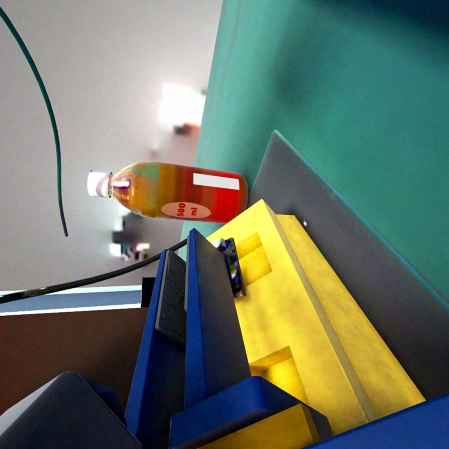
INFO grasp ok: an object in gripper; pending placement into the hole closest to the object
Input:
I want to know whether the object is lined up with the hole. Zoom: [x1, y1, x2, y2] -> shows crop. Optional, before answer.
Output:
[140, 150, 350, 360]
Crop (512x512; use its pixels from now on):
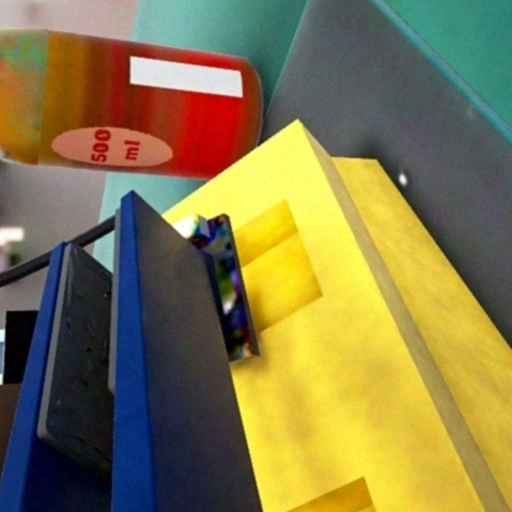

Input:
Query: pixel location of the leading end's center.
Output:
(182, 304)

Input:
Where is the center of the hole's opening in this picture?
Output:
(248, 275)

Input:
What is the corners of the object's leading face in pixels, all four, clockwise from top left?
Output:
(119, 262), (229, 216), (260, 355), (135, 394)

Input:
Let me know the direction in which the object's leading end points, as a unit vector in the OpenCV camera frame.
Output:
[0.51, 0.33, 0.79]

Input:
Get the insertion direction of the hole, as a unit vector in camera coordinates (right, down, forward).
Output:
[0.61, 0.54, 0.58]

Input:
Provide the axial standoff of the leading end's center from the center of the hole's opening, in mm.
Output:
18 mm

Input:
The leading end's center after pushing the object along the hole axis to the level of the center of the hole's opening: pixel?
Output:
(222, 330)

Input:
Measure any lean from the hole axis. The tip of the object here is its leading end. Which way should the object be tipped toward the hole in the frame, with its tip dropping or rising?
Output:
dropping

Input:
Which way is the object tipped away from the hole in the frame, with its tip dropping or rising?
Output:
rising

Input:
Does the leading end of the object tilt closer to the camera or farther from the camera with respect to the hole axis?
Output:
farther

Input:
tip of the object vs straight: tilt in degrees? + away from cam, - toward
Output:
+16.6°

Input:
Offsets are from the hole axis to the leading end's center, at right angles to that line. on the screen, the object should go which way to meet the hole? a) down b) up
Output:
b

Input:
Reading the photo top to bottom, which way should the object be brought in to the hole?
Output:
Toward the top

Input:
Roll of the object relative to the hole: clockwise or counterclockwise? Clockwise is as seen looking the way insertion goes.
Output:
clockwise

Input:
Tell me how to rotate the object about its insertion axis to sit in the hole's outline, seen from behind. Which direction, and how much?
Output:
Counterclockwise, 10.5 degrees

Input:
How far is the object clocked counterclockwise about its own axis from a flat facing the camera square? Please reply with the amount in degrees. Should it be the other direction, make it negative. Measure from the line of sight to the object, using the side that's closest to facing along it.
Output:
31.6
